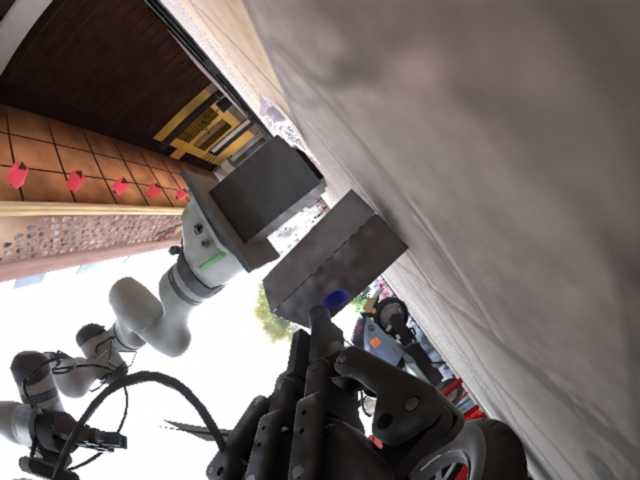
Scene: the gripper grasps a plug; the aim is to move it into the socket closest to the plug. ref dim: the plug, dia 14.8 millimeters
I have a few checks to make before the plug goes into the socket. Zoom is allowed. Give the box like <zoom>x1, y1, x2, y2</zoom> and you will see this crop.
<zoom>250, 250, 360, 360</zoom>
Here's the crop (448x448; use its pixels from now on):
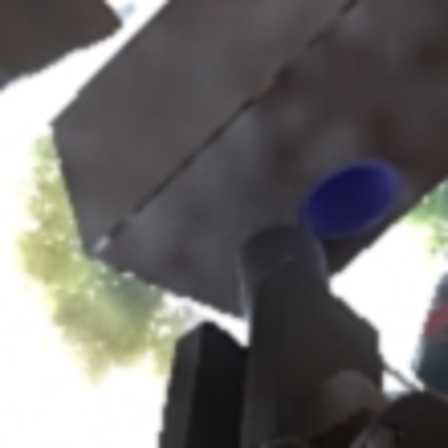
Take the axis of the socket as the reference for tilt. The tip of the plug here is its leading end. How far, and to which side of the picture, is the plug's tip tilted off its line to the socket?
10.6° to the right
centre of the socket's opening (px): [350, 200]
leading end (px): [279, 245]
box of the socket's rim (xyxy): [306, 166, 393, 233]
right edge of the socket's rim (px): [392, 179]
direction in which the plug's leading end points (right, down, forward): [-0.13, -0.55, 0.82]
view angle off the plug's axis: 48.5°
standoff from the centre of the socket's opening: 3.0 mm
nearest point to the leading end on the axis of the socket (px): [356, 212]
